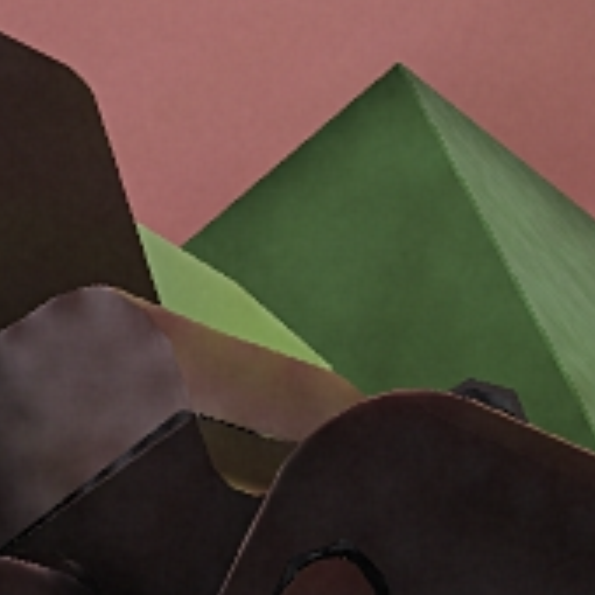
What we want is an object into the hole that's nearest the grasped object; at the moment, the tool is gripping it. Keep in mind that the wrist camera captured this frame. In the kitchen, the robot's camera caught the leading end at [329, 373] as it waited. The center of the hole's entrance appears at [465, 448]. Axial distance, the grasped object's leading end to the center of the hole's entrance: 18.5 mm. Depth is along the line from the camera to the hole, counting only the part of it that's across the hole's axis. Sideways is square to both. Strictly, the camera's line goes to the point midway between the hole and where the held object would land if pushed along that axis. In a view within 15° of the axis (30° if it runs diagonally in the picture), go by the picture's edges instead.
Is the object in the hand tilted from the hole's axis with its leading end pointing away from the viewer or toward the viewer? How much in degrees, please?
away, 5.1°
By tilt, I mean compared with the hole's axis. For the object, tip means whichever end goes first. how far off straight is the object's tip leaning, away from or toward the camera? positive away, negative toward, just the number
+5.1°
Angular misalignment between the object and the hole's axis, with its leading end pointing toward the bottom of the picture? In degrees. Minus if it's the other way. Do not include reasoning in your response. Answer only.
-4.1
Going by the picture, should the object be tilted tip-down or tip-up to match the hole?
tip-down
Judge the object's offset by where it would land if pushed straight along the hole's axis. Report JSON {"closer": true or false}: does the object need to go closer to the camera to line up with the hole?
{"closer": true}
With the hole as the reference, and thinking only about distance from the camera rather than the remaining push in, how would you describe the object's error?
Further from the camera than the target
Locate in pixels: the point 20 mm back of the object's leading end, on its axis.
[173, 309]
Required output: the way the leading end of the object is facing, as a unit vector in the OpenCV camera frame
[0.62, 0.26, 0.74]
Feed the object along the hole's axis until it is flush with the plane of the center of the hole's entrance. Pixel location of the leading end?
[452, 441]
